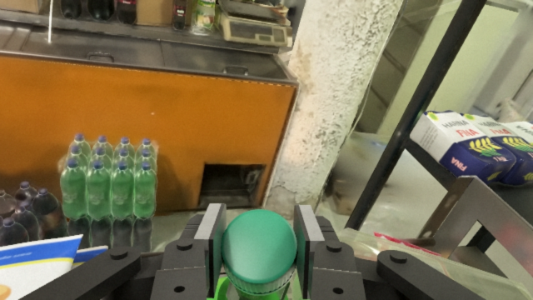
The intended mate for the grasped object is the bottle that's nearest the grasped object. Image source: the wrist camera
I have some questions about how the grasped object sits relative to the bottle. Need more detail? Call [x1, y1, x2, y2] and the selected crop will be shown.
[190, 170, 320, 300]
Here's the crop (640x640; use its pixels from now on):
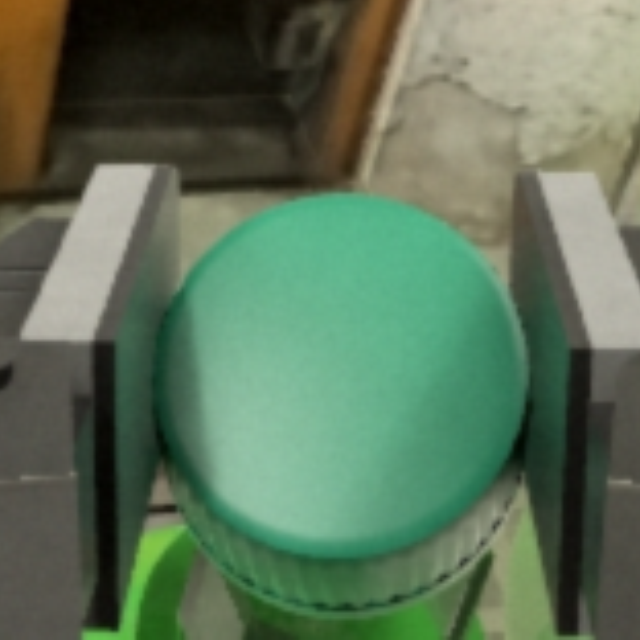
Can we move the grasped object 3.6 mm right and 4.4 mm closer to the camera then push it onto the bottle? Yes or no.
No. Tilt the grasped object's back end 7° right and 25° farther from the camera, pivoting on its bottom. Then make that move, and guide it straight on.
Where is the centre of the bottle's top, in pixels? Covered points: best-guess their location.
x=351, y=541
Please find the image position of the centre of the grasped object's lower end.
x=345, y=428
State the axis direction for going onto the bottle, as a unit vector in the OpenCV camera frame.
[-0.23, 0.82, 0.53]
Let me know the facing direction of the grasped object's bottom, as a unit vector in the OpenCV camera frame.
[0.01, 0.57, 0.82]
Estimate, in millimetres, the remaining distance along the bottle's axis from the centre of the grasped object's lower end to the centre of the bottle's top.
8.1 mm
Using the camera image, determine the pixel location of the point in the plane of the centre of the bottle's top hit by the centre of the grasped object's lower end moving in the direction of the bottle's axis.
x=326, y=488
